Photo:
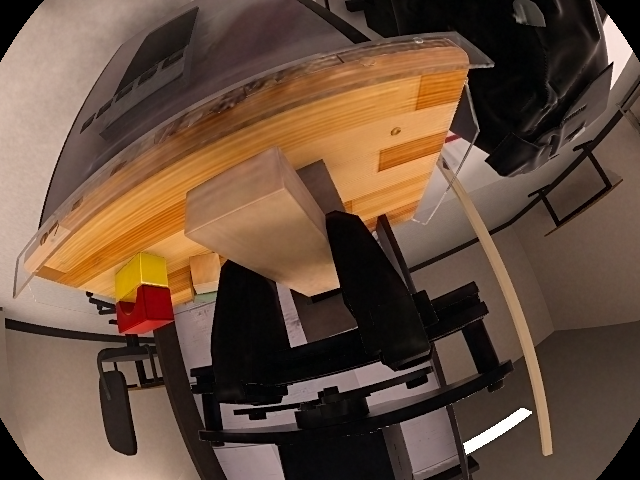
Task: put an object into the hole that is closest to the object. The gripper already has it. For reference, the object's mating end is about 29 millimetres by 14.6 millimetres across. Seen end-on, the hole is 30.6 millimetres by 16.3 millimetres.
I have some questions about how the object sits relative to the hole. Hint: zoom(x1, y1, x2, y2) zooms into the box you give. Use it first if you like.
zoom(190, 140, 420, 370)
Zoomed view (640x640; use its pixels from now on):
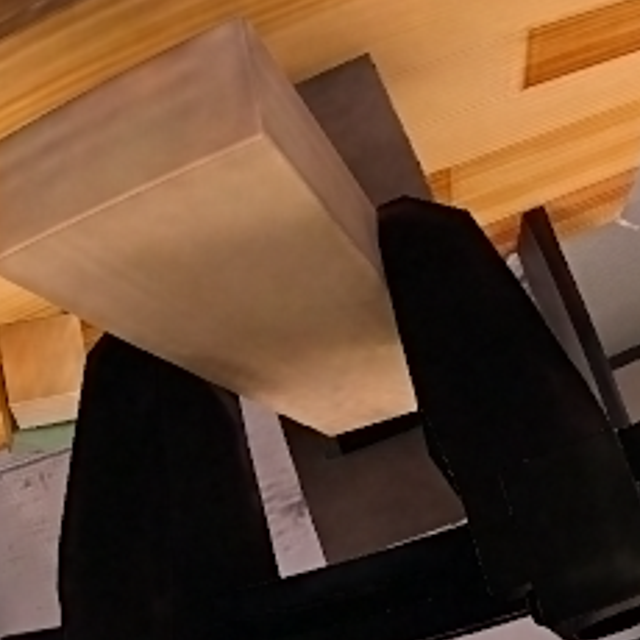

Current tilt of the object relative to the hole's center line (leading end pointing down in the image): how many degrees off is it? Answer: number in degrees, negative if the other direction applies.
3

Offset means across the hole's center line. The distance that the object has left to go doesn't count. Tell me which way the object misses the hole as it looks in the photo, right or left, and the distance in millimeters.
Right, 2 millimeters

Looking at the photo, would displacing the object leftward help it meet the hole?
Yes

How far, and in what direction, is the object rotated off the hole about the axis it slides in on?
5 degrees clockwise

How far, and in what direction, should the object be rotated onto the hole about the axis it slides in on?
5 degrees counterclockwise

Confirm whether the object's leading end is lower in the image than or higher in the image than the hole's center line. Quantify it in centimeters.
higher, 0.2 cm

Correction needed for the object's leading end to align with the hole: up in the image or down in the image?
down
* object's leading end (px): (391, 381)
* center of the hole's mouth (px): (384, 395)
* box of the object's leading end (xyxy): [315, 324, 472, 437]
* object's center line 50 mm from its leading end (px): (288, 303)
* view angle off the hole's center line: 14°
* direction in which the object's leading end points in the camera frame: [0.30, 0.34, 0.89]
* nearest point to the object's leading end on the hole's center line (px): (383, 394)
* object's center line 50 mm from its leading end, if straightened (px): (315, 320)
